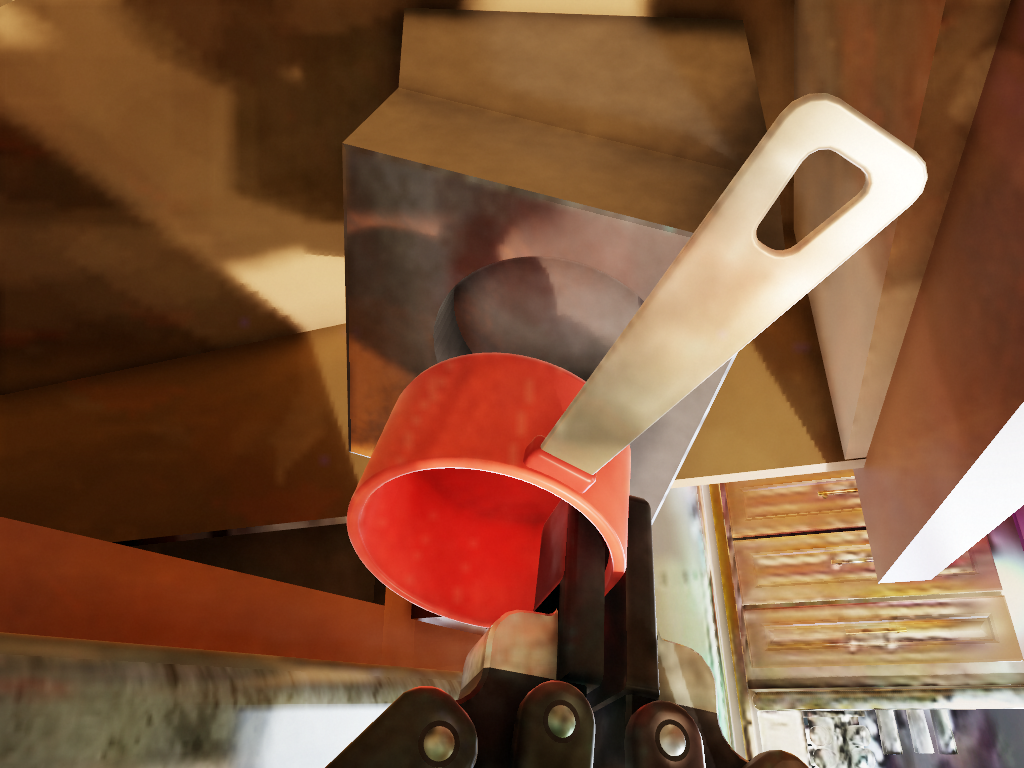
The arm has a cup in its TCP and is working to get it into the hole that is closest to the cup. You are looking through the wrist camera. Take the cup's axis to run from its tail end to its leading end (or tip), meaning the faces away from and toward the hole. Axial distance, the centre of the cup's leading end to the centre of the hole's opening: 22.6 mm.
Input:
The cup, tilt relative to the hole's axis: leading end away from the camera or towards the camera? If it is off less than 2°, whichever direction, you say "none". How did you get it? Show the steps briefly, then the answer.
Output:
If it were straight, the cup would be seen about 48° from end-on
It's seen about 47° from end-on
Its tail end leans 48 - 47 = 1° towards the camera, so its leading end points away from the camera
So: none
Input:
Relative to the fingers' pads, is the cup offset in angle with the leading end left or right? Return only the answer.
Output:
right
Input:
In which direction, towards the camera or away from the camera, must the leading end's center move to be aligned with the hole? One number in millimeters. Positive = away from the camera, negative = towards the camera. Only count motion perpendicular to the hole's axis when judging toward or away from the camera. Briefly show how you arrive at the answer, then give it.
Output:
Leading end at [511, 437], hole at [549, 362]
Gap along the axis ≈ 22.6 mm
Pushed straight in, it lands at [533, 372]
Its miss has a component of 14.3 px away from the camera
Scale that way ≈ 3.13 px/mm
Offset = 14.3 / 3.13 = 4.6 mm
So: -4.6
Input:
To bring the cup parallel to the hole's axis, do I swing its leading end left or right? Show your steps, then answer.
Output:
Leading end at [511, 437]
30 mm back along its center line: [483, 552]
If it were straight, that would be at [474, 551]
The difference has a component of 9.1 px right
At about 5.35 px/mm, that's 9.1 / 5.35 = 1.7 mm
Its tail end leans asin(1.7 / 30) = 3° that way, so its leading end points left
So: right
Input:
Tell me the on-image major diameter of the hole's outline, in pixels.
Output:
244 px
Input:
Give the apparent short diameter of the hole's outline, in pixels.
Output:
184 px
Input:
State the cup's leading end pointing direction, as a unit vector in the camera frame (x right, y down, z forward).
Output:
[0.17, -0.66, 0.73]
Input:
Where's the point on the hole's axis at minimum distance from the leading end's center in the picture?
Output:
[528, 428]
